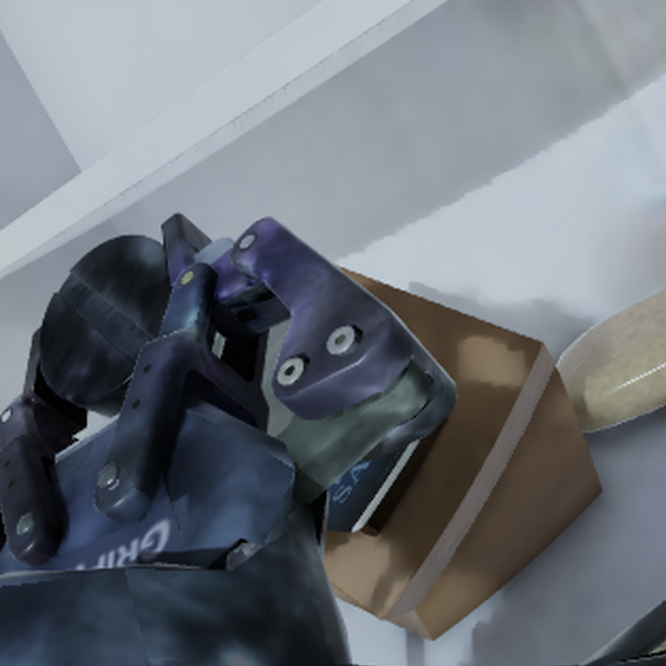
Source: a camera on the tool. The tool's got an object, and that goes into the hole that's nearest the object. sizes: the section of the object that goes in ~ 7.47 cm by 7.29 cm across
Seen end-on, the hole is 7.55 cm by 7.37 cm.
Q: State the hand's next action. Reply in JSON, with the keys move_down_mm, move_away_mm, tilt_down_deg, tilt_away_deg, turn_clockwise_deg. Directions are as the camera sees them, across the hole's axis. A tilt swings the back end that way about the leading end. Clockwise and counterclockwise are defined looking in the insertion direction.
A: {"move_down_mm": -0.1, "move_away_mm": -4.3, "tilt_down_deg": 3, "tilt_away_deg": 0, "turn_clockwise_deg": -1}

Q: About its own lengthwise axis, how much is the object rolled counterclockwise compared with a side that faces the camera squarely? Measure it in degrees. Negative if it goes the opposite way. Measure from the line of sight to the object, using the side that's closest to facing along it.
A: -5

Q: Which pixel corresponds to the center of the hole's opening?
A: (356, 439)

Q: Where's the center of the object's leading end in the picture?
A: (344, 436)

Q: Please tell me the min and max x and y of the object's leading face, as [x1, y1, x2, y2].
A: [255, 346, 442, 535]

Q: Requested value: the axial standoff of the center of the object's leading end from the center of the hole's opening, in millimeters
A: 5.8 mm

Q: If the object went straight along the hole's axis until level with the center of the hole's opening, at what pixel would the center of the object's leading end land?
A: (349, 437)
